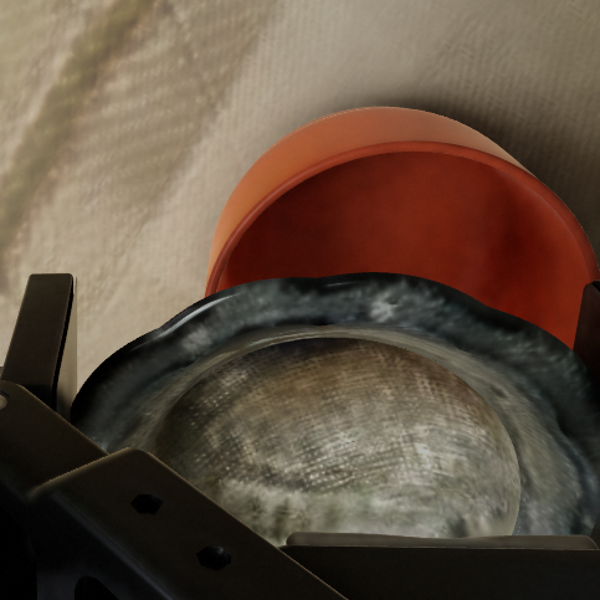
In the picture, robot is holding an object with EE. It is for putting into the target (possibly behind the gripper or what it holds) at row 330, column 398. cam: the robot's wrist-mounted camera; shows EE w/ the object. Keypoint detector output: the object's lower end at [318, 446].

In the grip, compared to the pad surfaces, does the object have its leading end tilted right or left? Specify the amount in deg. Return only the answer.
4° right

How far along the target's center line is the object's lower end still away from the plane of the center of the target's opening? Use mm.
19.7 mm

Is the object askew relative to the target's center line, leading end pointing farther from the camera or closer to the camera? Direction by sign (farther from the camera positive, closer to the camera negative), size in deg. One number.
1

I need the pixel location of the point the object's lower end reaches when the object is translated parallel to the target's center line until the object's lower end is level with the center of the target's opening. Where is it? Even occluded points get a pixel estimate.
[308, 388]

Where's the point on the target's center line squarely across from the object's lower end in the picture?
[418, 384]

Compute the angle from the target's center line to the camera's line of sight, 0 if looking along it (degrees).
29

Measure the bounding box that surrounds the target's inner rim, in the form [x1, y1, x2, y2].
[210, 152, 593, 484]

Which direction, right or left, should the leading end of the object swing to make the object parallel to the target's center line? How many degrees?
1° left

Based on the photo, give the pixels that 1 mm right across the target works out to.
5.4

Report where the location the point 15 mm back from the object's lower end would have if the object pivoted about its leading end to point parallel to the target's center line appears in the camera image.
[327, 498]

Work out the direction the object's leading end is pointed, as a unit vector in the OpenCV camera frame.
[0.10, -0.38, 0.92]

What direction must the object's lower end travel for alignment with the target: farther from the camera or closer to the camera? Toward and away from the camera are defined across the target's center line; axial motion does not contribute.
Closer

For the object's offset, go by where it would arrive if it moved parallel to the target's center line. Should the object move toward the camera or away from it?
toward

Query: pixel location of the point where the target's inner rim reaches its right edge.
[593, 284]
